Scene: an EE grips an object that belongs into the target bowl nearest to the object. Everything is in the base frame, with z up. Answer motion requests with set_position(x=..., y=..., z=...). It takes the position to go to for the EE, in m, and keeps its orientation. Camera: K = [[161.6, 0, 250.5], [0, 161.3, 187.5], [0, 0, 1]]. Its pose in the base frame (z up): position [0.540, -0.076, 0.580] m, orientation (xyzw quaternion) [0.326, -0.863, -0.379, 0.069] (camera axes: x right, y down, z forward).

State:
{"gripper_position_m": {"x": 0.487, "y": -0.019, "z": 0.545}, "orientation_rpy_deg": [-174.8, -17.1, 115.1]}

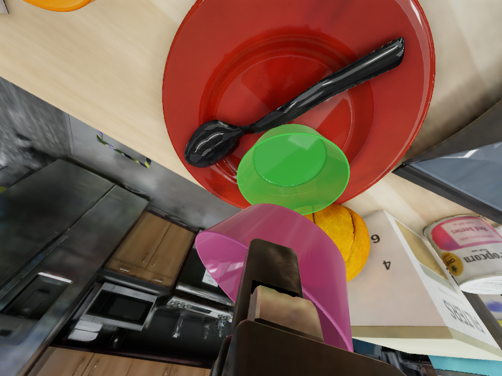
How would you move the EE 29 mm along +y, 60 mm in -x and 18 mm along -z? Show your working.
Now at {"x": 0.487, "y": -0.019, "z": 0.545}
Move by {"x": -0.060, "y": 0.029, "z": -0.018}
x: 0.487 - 0.060 = 0.427
y: -0.019 + 0.029 = 0.010
z: 0.545 - 0.018 = 0.527
So: set_position(x=0.427, y=0.010, z=0.527)
